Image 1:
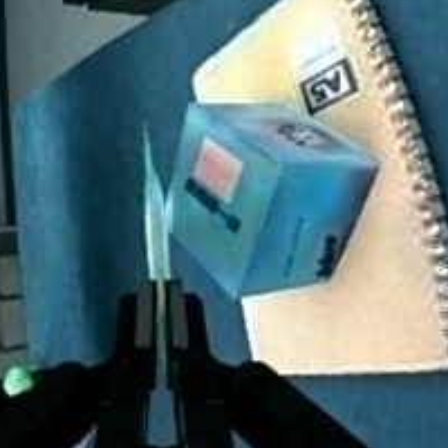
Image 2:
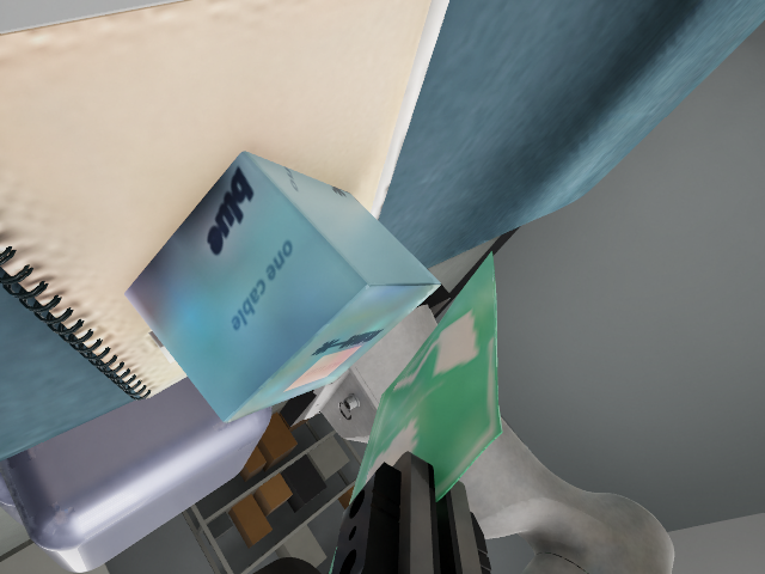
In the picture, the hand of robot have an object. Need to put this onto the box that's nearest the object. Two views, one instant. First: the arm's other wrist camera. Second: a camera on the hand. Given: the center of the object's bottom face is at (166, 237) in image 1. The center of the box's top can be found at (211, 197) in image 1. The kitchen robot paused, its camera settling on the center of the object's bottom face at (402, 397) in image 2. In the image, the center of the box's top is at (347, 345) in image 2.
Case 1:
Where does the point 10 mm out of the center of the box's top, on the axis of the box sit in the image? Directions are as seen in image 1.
(194, 198)
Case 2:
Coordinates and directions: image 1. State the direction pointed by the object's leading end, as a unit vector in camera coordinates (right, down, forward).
[1.00, -0.08, -0.03]
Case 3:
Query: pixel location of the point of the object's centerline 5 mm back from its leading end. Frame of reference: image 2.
(414, 405)
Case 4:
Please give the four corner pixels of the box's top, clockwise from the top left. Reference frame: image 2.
(222, 425), (371, 282), (443, 284), (333, 383)
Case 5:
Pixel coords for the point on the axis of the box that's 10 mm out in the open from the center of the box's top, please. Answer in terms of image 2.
(362, 366)
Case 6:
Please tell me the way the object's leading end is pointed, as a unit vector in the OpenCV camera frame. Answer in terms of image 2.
[-0.86, -0.50, -0.05]
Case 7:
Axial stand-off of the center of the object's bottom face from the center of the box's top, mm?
29.7 mm
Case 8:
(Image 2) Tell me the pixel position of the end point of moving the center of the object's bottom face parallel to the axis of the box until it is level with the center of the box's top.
(351, 330)
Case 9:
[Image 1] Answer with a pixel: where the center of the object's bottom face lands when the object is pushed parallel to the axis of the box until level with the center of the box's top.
(219, 231)
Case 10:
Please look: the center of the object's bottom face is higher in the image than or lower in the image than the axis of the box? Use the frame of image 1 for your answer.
lower
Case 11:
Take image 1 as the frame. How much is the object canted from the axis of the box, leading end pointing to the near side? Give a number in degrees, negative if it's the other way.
28.1
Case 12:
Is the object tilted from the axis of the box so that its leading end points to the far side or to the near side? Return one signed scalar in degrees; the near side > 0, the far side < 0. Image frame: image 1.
28.1
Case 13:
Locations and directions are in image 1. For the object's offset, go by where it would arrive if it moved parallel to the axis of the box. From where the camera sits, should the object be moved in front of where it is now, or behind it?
behind
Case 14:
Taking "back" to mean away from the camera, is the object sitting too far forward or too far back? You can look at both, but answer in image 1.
too far forward
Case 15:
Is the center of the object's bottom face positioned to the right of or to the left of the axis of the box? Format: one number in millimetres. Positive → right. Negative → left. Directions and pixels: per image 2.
4.7
